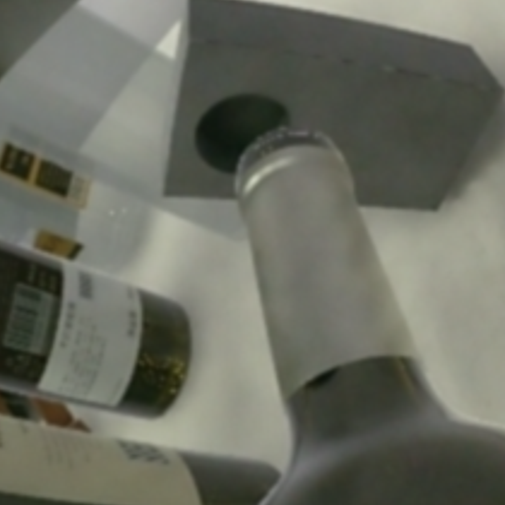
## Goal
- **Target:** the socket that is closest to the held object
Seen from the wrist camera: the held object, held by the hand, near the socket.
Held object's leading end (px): (287, 165)
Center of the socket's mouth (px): (244, 135)
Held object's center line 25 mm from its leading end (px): (307, 234)
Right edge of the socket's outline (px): (293, 124)
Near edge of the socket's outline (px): (235, 95)
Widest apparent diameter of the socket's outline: 100 px
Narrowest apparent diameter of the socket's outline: 79 px
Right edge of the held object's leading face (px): (337, 154)
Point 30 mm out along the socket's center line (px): (256, 204)
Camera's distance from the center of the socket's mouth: 17.8 cm
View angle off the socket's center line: 37.9°
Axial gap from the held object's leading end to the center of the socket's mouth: 25 mm
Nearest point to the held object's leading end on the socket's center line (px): (254, 192)
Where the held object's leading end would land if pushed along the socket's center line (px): (274, 111)
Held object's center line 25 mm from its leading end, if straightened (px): (305, 234)

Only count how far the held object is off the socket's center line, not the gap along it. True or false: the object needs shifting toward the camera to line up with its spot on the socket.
False

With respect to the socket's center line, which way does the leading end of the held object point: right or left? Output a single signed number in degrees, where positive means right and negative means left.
-0.8

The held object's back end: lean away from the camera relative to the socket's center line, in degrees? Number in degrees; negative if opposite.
0.7
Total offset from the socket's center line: 12 mm
